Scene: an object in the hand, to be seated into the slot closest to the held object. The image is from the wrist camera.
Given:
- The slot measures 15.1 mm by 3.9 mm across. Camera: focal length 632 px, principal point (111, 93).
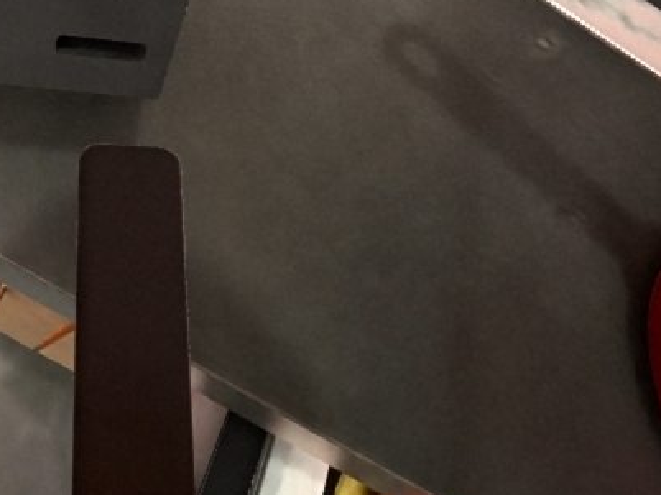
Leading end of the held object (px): (129, 148)
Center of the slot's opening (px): (101, 48)
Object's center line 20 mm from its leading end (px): (131, 277)
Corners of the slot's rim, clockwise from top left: (57, 34), (148, 44), (143, 62), (54, 53)
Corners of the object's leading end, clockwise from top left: (83, 139), (176, 144), (174, 157), (82, 152)
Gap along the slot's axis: 23.3 mm
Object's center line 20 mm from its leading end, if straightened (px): (141, 278)
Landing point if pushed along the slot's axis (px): (119, 43)
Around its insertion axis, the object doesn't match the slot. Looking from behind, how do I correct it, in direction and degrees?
Clockwise by 6°
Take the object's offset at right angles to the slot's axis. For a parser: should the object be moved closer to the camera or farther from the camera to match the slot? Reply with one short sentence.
It should be moved farther from the camera.
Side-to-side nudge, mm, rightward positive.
-3.1 mm
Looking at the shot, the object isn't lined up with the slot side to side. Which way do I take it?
Left
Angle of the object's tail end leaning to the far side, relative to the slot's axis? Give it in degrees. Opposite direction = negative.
-1
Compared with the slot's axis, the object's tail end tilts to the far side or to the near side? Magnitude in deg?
1° to the near side
